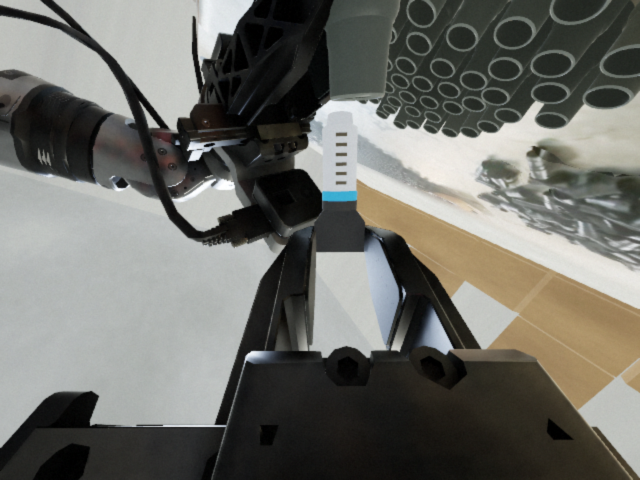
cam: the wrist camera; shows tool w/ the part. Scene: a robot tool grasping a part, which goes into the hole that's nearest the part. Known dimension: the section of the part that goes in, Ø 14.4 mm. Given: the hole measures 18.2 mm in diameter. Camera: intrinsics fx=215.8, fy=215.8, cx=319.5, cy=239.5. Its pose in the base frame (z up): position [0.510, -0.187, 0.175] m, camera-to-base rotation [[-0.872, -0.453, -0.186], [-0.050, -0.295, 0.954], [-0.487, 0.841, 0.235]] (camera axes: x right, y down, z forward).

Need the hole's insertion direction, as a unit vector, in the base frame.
[0.53, -0.19, -0.82]
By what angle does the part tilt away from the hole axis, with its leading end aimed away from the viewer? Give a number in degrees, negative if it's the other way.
+14
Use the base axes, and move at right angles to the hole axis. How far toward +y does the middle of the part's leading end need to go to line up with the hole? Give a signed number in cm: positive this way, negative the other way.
-0.09
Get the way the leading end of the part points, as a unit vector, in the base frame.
[0.50, 0.04, -0.86]
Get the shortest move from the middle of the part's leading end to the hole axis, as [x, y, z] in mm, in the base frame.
[-5.6, -0.9, -3.4]
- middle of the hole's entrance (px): (356, 98)
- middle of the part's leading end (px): (340, 114)
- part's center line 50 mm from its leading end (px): (339, 234)
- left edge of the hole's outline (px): (333, 100)
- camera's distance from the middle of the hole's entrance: 10.2 cm
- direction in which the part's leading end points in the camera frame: [-0.02, -0.96, -0.26]
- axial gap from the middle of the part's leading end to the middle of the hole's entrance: 0.52 cm
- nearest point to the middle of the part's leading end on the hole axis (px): (356, 113)
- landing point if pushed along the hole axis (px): (339, 99)
